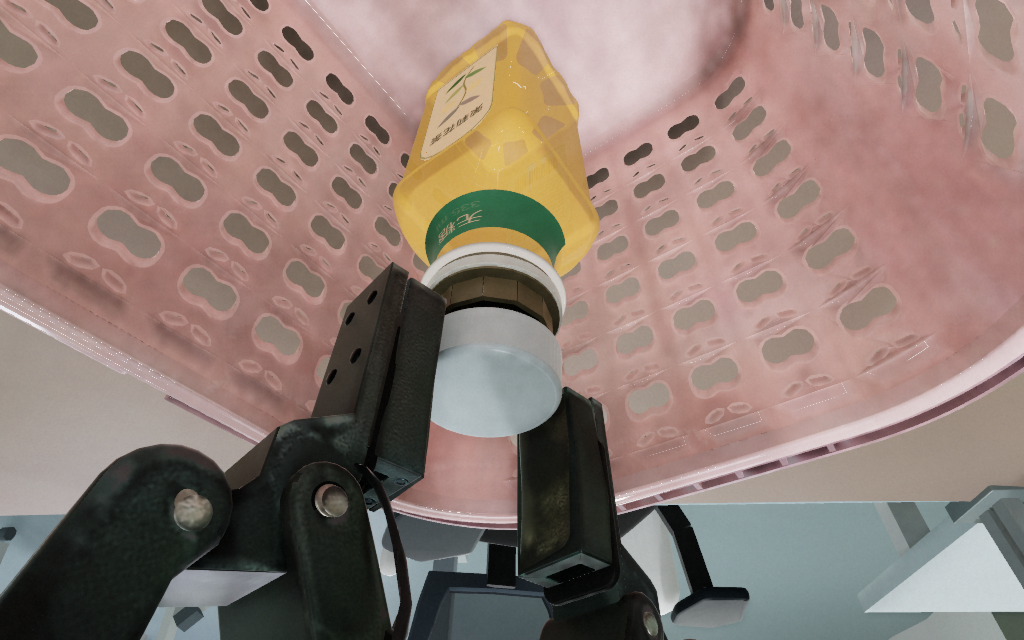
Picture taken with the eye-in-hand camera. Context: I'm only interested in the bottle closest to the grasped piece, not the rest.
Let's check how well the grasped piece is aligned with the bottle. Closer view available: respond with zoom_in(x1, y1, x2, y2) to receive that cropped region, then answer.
zoom_in(380, 270, 600, 490)
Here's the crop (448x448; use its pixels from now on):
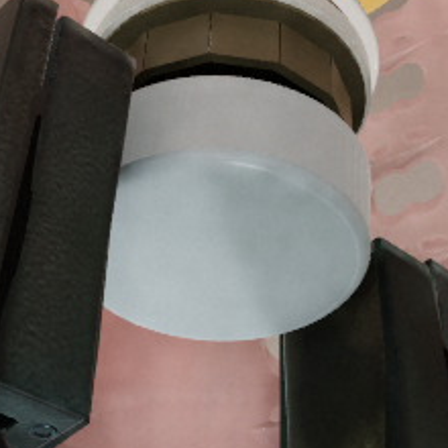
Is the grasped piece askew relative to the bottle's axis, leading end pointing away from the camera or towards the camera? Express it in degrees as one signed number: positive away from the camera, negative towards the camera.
-0.5
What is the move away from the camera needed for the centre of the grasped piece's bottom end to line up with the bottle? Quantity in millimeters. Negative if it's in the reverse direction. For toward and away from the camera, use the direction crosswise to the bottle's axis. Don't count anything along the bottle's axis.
-3.1
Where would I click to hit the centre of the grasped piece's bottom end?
[221, 181]
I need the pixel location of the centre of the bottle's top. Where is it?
[224, 147]
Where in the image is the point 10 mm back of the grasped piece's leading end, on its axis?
[218, 242]
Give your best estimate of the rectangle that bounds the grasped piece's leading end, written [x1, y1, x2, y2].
[72, 73, 370, 269]
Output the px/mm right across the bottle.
7.7
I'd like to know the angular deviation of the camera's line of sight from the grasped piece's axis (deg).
49.6 degrees
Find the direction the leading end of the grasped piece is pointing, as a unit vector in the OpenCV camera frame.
[0.01, -0.71, 0.70]
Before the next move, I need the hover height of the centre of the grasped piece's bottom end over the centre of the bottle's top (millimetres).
3.1 mm
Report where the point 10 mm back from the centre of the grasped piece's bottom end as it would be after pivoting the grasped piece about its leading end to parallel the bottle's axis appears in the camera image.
[217, 242]
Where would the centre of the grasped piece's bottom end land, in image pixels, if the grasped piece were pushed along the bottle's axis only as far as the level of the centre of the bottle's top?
[222, 163]
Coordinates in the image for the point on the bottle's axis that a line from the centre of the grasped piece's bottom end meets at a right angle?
[223, 165]
